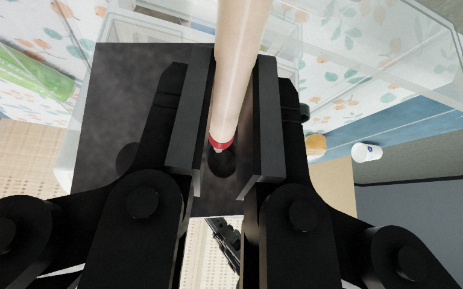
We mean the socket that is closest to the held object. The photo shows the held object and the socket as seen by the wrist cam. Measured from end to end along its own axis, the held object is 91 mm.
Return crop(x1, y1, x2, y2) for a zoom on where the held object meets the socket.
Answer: crop(140, 70, 280, 210)
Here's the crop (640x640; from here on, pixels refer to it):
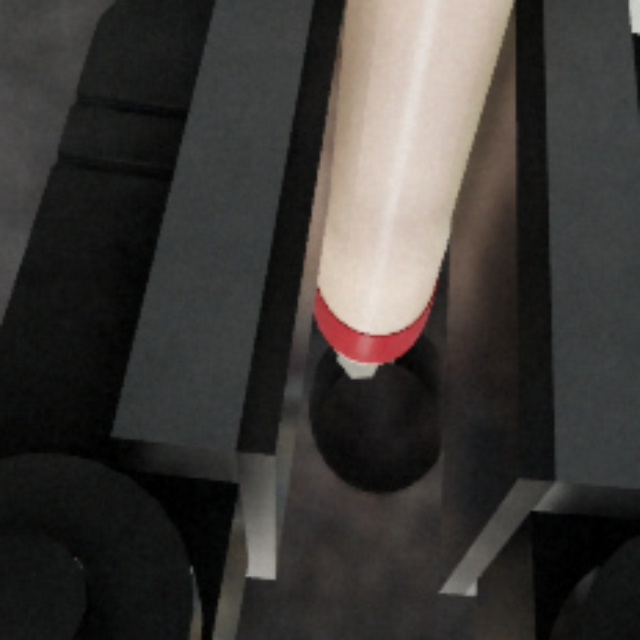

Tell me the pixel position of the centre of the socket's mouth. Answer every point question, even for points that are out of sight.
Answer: [381, 403]

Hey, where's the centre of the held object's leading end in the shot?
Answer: [361, 352]

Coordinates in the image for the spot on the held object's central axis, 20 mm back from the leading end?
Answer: [379, 253]

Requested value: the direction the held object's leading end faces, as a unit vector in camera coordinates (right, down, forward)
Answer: [-0.13, 0.45, 0.88]

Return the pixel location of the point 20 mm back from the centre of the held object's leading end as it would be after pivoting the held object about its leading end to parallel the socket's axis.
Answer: [361, 288]

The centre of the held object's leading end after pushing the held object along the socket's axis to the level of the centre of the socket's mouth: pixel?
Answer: [361, 361]

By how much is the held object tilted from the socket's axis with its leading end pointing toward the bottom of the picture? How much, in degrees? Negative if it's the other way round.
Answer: 10

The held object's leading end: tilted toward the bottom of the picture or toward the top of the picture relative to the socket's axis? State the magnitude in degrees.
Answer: 10° down

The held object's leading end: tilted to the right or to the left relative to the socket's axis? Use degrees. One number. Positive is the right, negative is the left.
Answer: -4

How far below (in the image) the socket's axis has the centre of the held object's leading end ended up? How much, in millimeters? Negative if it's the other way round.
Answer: -4.8

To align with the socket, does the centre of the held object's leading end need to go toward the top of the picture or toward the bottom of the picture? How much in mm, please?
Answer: 4.8 mm down
